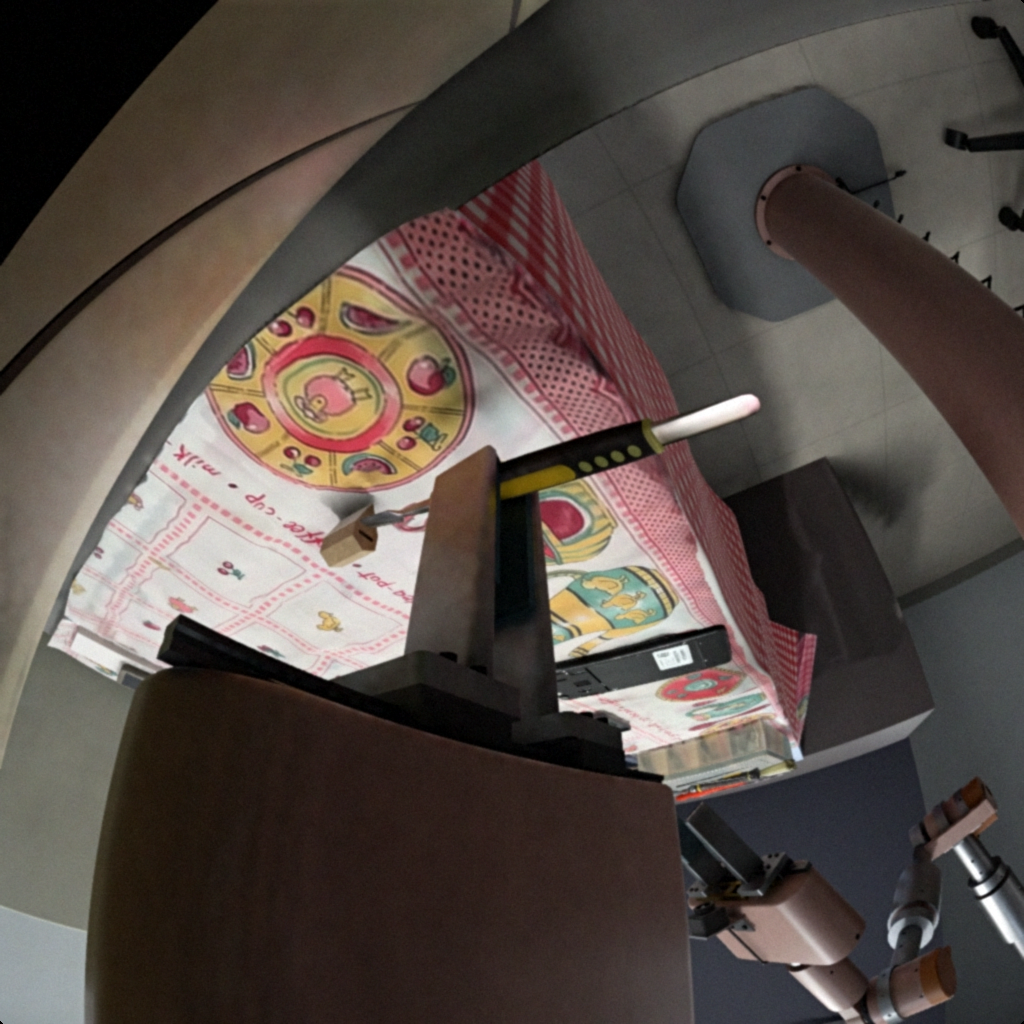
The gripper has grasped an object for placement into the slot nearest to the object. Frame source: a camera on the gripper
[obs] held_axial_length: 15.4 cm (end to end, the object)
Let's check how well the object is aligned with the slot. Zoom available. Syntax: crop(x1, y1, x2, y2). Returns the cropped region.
crop(320, 460, 420, 560)
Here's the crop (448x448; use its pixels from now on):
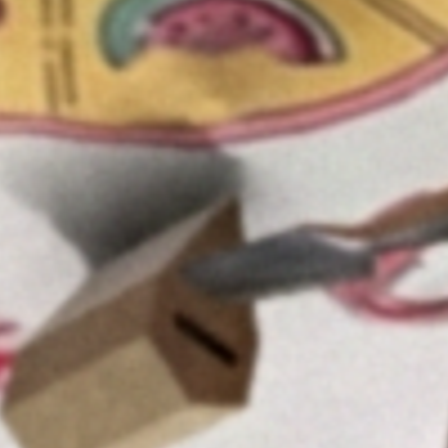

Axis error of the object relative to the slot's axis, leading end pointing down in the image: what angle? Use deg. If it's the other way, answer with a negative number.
-6

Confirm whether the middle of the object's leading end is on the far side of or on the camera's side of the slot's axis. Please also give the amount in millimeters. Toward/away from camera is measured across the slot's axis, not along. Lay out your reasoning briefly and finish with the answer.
Leading end at [196, 289], slot at [205, 339]
Gap along the axis ≈ 5.0 mm
Pushed straight in, it lands at [160, 308]
Its miss has a component of 25.0 px towards the camera
Scale that way ≈ 7.03 px/mm
Offset = 25.0 / 7.03 = 3.6 mm
=> camera's side, 3.6 mm

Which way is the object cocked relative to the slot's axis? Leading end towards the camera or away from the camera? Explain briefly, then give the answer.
If it were straight, the object would be seen about 49° from end-on
It's seen about 35° from end-on
Its rear end leans 49 - 35 = 14° towards the camera, so its leading end points away from the camera
=> away
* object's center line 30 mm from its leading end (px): [395, 223]
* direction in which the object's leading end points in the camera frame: [-0.76, 0.20, 0.62]
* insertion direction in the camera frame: [-0.83, 0.37, 0.42]
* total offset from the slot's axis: 5.7 mm
